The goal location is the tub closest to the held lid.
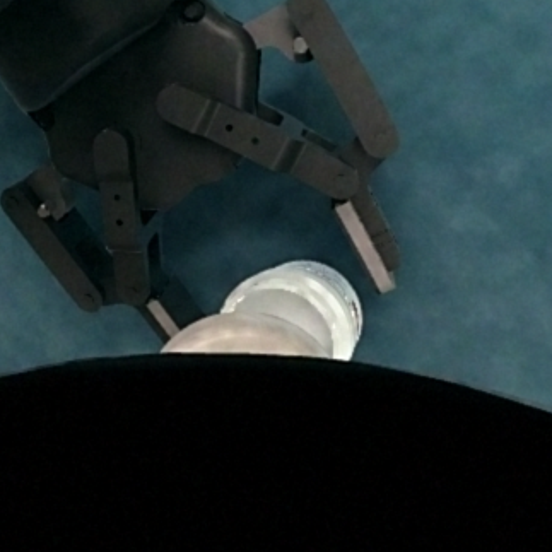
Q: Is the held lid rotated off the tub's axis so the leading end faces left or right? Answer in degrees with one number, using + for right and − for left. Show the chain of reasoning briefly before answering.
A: Leading end at [243, 407]
10 mm back along its center line: [243, 423]
If it were straight, that would be at [230, 420]
The difference has a component of 11.7 px right
At about 3.66 px/mm, that's 11.7 / 3.66 = 3.2 mm
Its tail end leans asin(3.2 / 10) = 19° that way, so its leading end points left
Answer: -19

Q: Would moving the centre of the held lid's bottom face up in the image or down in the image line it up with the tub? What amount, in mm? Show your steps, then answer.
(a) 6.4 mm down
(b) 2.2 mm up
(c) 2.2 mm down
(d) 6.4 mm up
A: Leading end at [243, 407], tub at [274, 347]
Gap along the axis ≈ 39.7 mm
Pushed straight on, it lands at [280, 365]
Its miss has a component of 18.2 px down in the image
Scale that way ≈ 2.83 px/mm
Offset = 18.2 / 2.83 = 6.4 mm
Answer: d

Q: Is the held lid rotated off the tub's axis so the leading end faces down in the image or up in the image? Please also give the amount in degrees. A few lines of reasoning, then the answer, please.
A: Leading end at [243, 407]
10 mm back along its center line: [243, 423]
If it were straight, that would be at [230, 420]
The difference has a component of 2.0 px down in the image
At about 3.5 px/mm, that's 2.0 / 3.5 = 0.6 mm
Its tail end leans asin(0.6 / 10) = 3° that way, so its leading end points up in the image
Answer: 3° up

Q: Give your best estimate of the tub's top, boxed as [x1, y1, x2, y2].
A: [214, 283, 338, 407]

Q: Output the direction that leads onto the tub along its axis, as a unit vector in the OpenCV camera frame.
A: [0.34, -0.25, 0.91]
